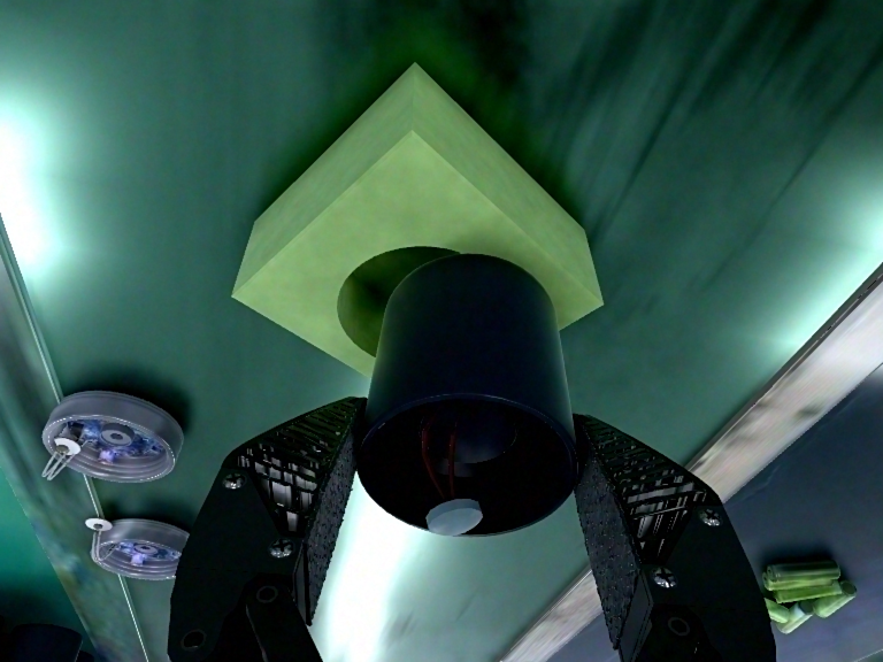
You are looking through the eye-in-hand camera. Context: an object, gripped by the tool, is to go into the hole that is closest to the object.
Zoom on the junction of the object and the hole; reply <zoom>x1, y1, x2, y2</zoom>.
<zoom>230, 90, 760, 620</zoom>
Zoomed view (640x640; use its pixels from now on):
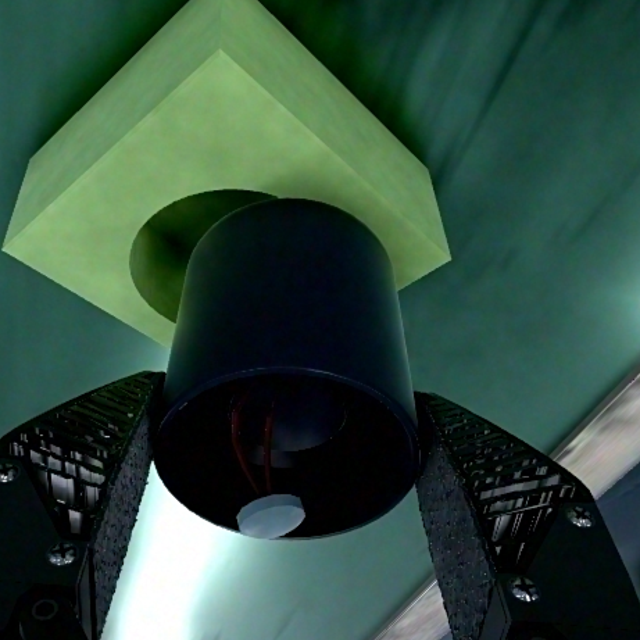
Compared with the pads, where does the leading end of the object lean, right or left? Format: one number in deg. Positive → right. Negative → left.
0
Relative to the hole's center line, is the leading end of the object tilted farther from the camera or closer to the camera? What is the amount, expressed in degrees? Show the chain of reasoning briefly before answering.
If it were straight, the object would be seen about 46° from end-on
It's seen about 38° from end-on
Its back end leans 46 - 38 = 8° closer to the camera, so its leading end points farther from the camera
Final answer: farther, 8°
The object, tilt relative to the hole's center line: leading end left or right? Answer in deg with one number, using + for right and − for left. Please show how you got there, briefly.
Leading end at (289,283)
50 mm back along its center line: (287,404)
If it were straight, that would be at (297,422)
The difference has a component of 10.3 px left
At about 3.91 px/mm, that's 10.3 / 3.91 = 2.6 mm
Its back end leans asin(2.6 / 50) = 3° that way, so its leading end points right
Final answer: +3
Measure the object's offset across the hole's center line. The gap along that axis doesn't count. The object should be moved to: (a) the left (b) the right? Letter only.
a
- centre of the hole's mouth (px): (233,270)
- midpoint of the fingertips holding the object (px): (286,380)
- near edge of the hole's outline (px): (229,189)
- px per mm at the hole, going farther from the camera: 2.3
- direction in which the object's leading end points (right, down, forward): [0.05, -0.62, 0.78]
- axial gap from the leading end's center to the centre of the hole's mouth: 5.0 mm
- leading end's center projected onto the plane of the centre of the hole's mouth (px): (289,271)
